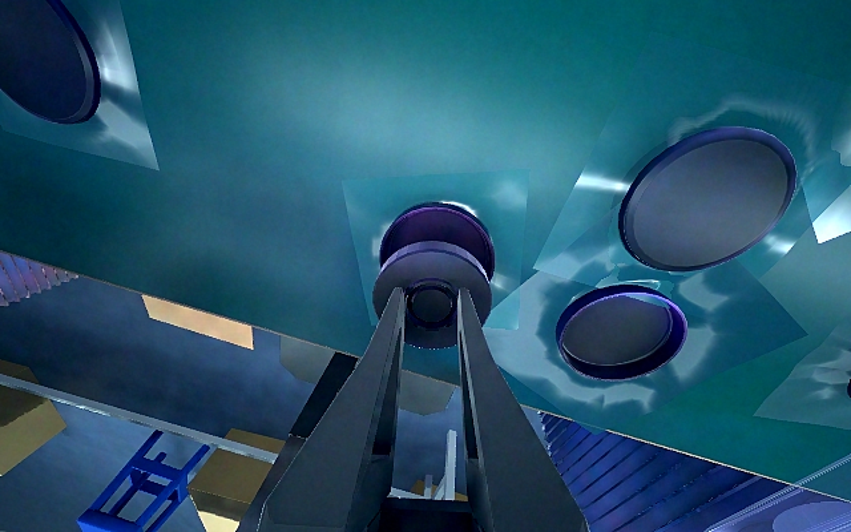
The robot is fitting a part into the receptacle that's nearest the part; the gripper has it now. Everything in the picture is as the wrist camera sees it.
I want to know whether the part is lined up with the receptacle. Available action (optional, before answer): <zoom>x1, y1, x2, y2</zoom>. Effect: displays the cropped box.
<zoom>330, 190, 530, 390</zoom>
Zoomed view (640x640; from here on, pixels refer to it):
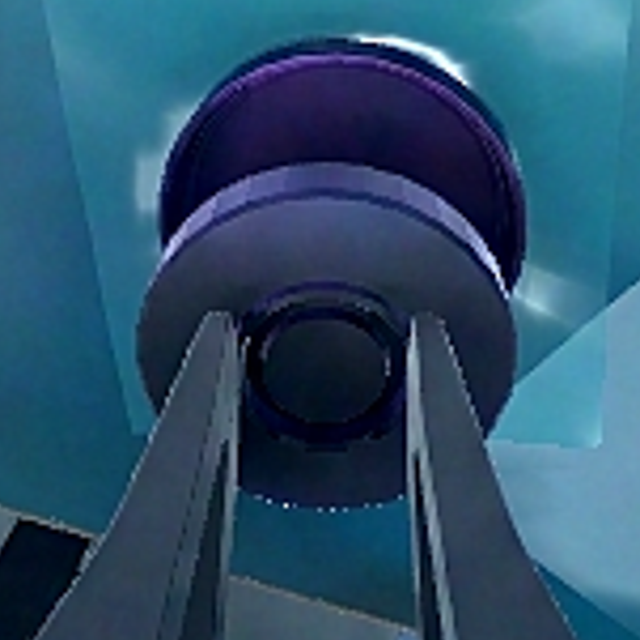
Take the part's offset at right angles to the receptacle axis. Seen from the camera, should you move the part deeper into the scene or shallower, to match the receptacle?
Shallower
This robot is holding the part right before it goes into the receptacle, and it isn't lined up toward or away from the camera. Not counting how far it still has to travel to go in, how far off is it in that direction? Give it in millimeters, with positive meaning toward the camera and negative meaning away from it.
-7.6 mm
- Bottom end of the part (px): [326, 324]
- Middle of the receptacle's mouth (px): [337, 236]
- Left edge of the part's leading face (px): [154, 295]
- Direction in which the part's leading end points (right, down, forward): [0.04, -0.45, 0.89]
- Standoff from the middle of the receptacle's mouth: 15.1 mm
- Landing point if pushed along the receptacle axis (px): [336, 276]
